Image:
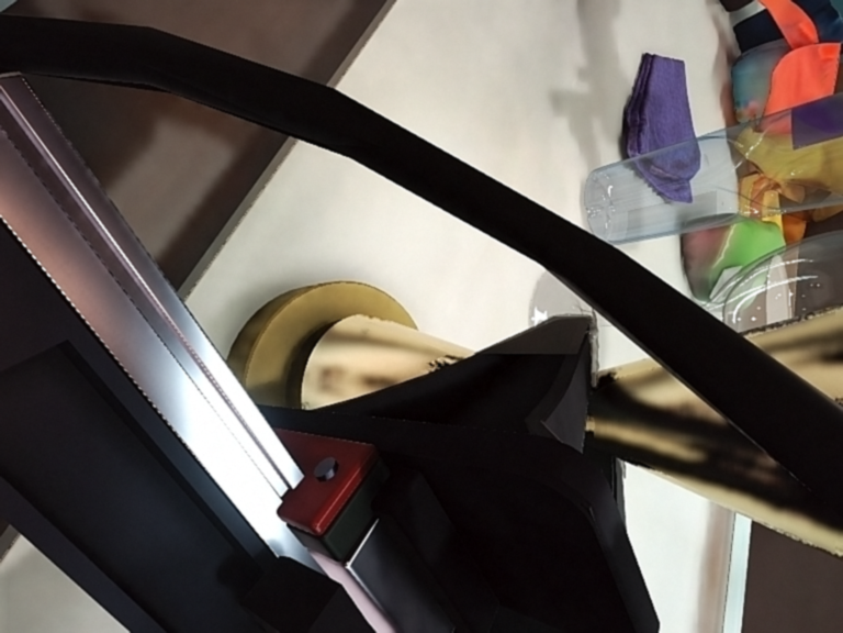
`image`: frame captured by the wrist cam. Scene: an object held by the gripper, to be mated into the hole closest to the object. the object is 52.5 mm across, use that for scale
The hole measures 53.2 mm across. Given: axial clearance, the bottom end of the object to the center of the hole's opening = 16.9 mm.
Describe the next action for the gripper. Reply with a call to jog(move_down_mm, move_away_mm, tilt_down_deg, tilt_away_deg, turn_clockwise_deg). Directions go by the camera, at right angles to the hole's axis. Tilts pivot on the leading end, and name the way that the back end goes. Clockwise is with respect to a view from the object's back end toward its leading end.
jog(0.3, 4.5, 3, -5, 0)

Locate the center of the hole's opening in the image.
[351, 388]

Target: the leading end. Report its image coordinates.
[367, 389]

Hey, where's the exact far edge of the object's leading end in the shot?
[418, 398]

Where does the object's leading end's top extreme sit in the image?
[378, 316]

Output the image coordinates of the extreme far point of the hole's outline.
[404, 396]

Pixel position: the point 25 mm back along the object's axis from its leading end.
[420, 394]

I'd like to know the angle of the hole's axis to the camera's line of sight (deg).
33

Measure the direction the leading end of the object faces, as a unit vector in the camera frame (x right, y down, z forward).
[-0.74, 0.06, 0.67]

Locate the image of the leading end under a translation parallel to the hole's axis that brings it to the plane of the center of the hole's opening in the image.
[342, 385]

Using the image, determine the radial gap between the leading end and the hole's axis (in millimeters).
4.5
